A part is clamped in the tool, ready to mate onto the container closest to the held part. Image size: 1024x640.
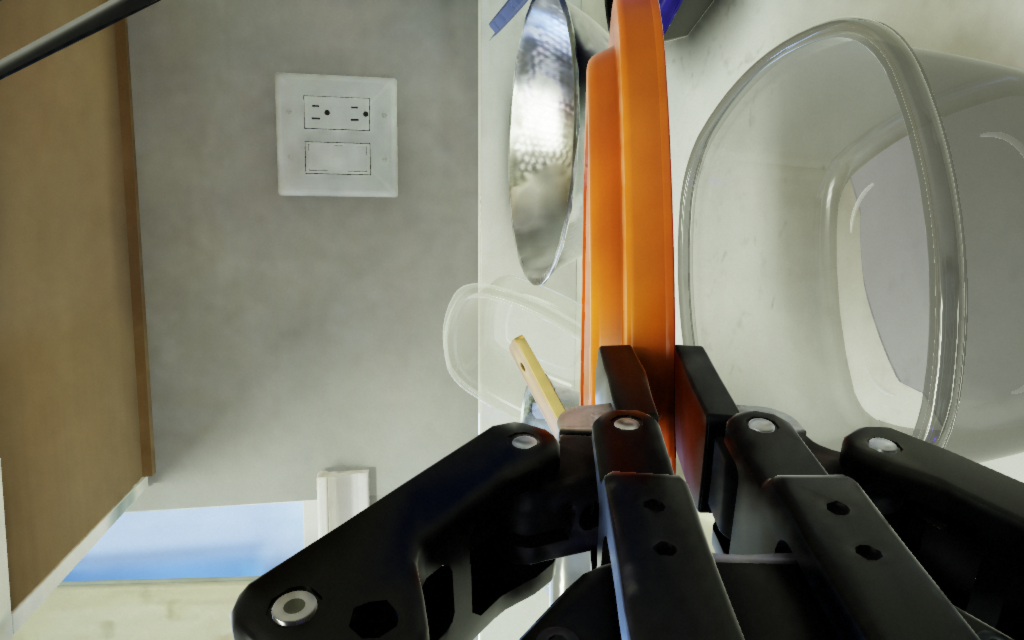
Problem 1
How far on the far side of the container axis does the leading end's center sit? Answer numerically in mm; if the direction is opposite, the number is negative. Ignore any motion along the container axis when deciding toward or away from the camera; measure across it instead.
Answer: -15.6
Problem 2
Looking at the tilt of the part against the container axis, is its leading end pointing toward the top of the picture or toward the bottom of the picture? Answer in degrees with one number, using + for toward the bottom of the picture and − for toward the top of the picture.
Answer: +0.5
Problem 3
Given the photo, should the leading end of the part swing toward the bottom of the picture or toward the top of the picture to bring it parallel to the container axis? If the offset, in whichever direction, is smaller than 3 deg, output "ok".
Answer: ok
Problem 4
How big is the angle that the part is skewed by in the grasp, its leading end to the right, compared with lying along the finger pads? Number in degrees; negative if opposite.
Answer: +86.5
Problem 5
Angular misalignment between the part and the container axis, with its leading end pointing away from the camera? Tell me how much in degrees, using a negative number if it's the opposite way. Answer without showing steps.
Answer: -15.8
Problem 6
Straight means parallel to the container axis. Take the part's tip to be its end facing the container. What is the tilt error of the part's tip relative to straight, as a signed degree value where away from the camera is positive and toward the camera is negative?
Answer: -15.8°
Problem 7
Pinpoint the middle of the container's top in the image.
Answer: (769, 276)
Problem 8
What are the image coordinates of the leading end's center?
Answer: (640, 277)
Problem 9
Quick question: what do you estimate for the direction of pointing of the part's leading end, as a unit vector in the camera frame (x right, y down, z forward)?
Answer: [1.00, 0.01, -0.08]
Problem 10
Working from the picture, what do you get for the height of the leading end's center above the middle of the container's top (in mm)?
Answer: 59.6
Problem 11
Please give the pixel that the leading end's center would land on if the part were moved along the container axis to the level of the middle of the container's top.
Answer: (793, 276)
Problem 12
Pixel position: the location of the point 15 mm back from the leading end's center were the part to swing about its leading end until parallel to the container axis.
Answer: (599, 277)
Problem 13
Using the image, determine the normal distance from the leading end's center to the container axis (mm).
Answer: 15.6
